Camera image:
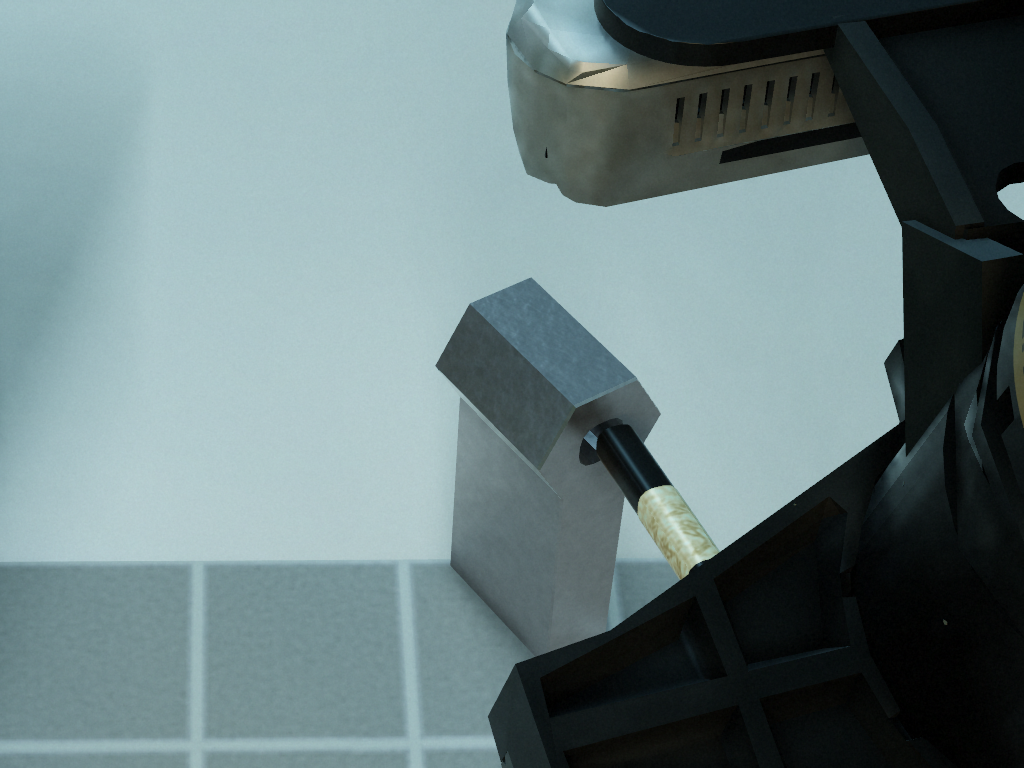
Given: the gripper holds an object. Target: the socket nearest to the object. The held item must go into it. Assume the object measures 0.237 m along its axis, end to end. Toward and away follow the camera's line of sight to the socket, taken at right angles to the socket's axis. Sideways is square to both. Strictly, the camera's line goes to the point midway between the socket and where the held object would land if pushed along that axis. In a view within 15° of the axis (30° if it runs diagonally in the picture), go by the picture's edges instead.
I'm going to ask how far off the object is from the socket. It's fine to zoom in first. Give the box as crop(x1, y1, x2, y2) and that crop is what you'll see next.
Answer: crop(560, 330, 770, 540)
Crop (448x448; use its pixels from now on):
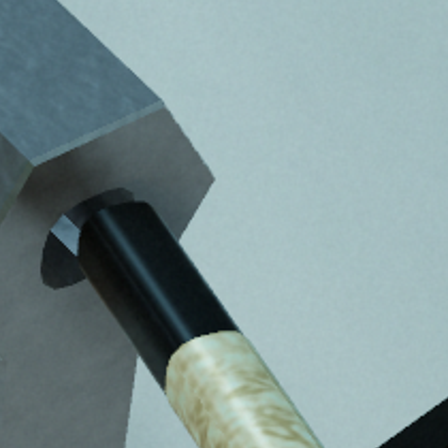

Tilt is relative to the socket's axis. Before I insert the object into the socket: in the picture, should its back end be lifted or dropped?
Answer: Lifted

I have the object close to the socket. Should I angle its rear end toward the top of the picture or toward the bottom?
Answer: Top

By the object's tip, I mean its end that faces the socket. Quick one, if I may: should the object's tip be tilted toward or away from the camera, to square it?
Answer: Toward

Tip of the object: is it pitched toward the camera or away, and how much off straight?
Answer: Away, 14°

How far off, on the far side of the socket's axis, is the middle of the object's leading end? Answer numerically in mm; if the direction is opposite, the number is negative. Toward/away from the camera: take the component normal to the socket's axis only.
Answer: -2

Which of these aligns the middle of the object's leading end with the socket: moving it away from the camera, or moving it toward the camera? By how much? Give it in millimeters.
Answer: Away, 2 mm
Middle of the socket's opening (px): (88, 238)
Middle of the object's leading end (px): (114, 233)
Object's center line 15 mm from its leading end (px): (188, 341)
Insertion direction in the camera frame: [-0.59, -0.58, 0.57]
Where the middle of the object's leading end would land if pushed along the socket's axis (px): (93, 213)
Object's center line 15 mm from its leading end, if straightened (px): (226, 343)
